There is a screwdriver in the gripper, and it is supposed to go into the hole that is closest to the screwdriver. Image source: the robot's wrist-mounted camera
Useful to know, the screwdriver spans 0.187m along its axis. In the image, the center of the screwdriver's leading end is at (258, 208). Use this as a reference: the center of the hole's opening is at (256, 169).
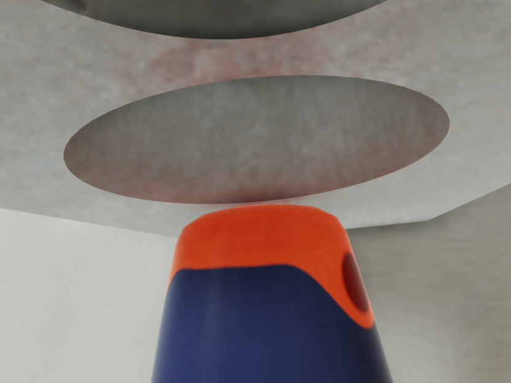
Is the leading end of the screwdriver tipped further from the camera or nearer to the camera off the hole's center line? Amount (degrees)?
3° nearer
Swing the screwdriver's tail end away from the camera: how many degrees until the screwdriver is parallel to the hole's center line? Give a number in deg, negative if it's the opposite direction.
-3
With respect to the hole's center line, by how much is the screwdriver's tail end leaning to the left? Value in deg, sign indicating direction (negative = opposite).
1
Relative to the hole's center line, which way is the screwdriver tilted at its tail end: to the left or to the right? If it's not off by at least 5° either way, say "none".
none
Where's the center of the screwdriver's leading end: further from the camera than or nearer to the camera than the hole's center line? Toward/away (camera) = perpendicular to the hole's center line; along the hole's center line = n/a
Further
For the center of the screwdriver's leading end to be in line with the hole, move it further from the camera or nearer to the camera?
Nearer
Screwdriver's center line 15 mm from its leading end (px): (264, 305)
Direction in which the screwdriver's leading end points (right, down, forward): [-0.06, -0.95, 0.30]
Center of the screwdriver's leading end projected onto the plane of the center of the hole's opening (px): (257, 196)
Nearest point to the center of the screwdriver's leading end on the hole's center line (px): (257, 185)
